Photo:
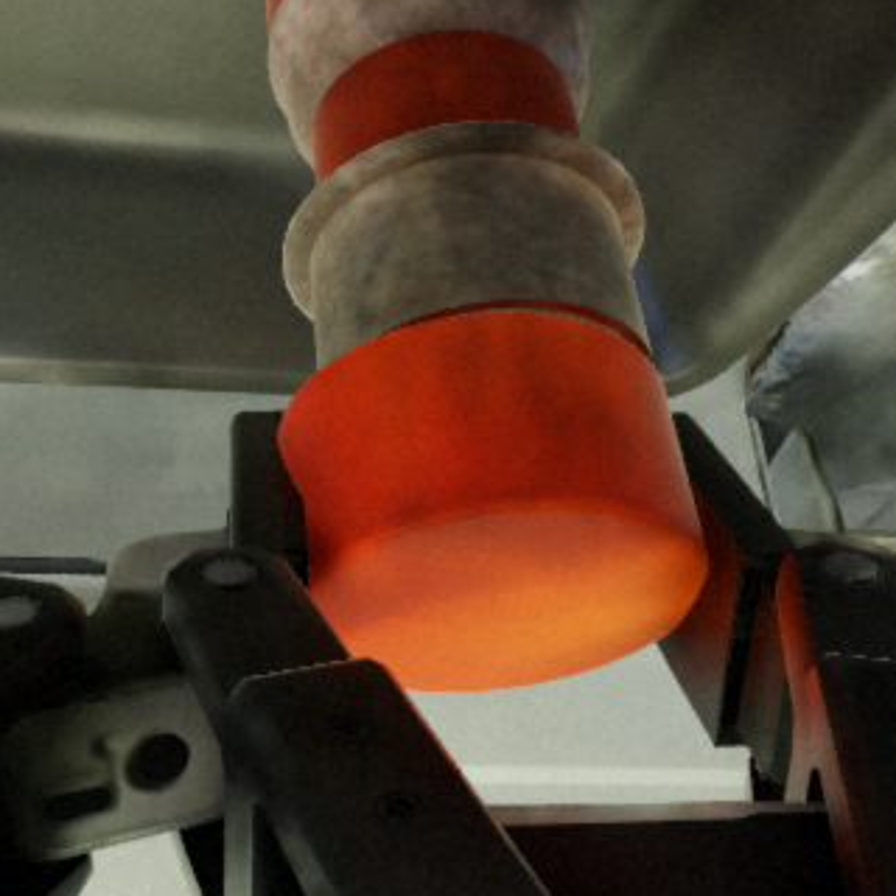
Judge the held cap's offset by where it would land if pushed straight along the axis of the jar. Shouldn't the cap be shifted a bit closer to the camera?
No

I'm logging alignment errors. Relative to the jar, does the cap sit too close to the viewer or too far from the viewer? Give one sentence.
It sits too close to the viewer.

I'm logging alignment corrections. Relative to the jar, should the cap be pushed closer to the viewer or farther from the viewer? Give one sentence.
It should be pushed farther from the viewer.

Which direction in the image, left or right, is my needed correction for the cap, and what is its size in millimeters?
Right, 3 mm
